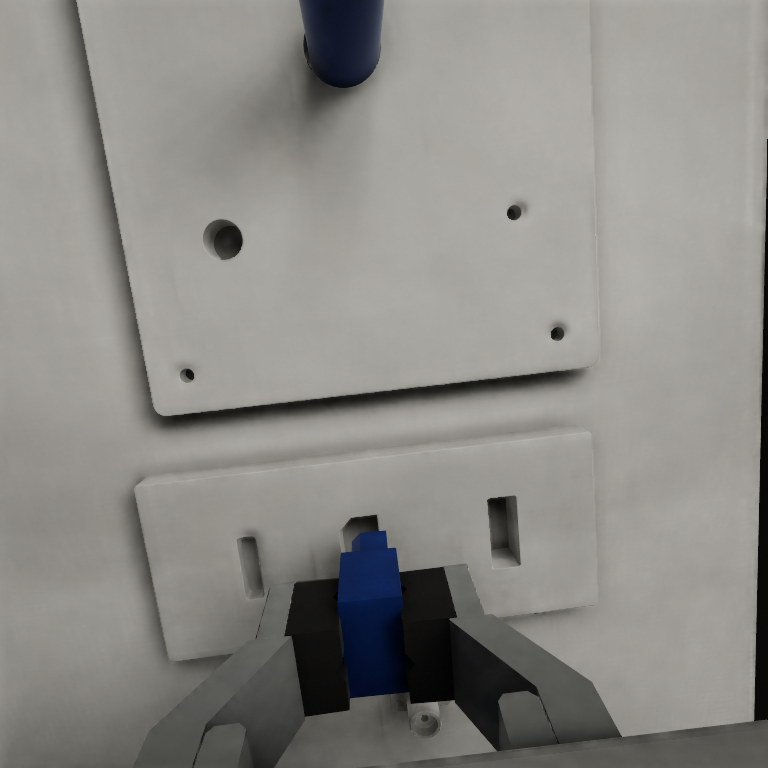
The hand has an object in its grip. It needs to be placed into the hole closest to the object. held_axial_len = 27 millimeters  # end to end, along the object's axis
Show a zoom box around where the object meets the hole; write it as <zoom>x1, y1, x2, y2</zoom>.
<zoom>230, 470, 470, 710</zoom>
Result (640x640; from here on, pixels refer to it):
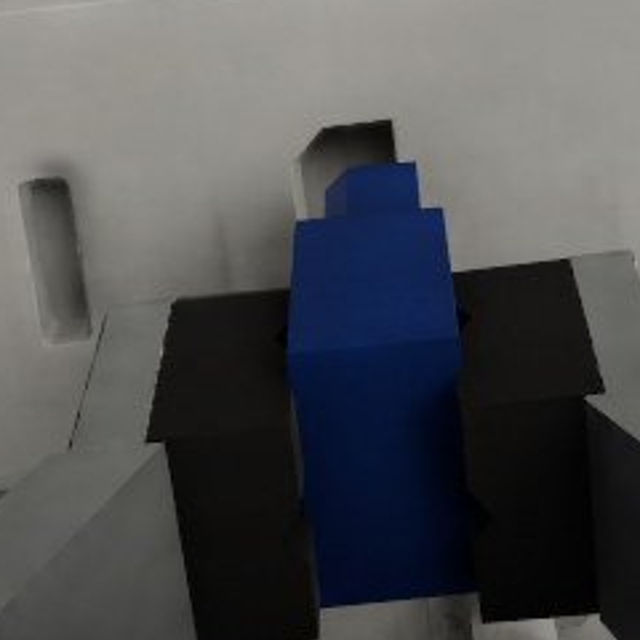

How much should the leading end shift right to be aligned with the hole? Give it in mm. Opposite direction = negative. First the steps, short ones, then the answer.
Leading end at (377, 249), hole at (349, 216)
Gap along the axis ≈ 10.0 mm
Pushed straight in, it lands at (374, 195)
Its miss has a component of 25.2 px right
Scale that way ≈ 10.4 px/mm
Offset = 25.2 / 10.4 = 2.4 mm
Answer: -2.4

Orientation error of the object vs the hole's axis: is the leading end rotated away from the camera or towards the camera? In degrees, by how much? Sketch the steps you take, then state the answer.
If it were straight, the object would be seen about 29° from end-on
It's seen about 34° from end-on
Its tail end leans 34 - 29 = 5° away from the camera, so its leading end points towards the camera
Answer: 5° towards

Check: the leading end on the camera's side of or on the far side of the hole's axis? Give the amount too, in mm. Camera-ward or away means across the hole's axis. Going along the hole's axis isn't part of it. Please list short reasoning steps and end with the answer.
Leading end at (377, 249), hole at (349, 216)
Gap along the axis ≈ 10.0 mm
Pushed straight in, it lands at (374, 195)
Its miss has a component of 20.2 px towards the camera
Scale that way ≈ 9.68 px/mm
Offset = 20.2 / 9.68 = 2.1 mm
Answer: 2.1 mm to the camera's side

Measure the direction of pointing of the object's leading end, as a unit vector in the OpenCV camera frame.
[-0.05, -0.24, 0.97]
